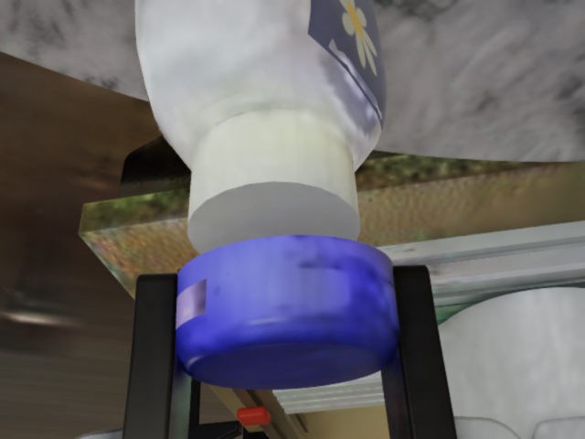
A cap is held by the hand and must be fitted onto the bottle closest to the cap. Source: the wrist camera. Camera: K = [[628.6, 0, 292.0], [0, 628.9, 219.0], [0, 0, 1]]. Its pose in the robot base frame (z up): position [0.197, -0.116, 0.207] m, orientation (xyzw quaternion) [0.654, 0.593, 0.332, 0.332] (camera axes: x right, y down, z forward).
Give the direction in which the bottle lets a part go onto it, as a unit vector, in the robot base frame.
[0.00, 0.00, -1.00]
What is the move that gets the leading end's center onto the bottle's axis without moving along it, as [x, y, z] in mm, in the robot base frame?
[8.3, -2.5, 0.0]
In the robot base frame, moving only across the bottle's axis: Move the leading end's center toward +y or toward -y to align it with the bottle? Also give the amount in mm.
-y, 2.5 mm
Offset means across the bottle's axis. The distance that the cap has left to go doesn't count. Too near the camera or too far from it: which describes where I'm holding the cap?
Too near the camera.
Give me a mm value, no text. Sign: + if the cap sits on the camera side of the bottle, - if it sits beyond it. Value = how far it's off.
8.4
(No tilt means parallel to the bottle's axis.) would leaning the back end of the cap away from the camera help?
no
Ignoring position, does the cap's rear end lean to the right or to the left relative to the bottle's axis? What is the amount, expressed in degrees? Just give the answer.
right, 1°
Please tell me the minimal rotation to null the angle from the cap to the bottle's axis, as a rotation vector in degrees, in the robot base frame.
[0, -8, 0]
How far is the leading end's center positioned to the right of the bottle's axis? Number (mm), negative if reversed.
1.8
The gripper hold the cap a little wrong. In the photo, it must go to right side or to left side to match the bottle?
Left side
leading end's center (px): (285, 276)
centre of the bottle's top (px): (274, 233)
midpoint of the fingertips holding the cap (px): (283, 282)
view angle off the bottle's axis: 57°
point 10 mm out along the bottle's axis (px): (275, 275)
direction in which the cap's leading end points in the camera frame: [-0.05, -0.89, 0.45]
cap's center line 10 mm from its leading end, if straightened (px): (287, 326)
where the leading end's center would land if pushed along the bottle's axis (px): (282, 210)
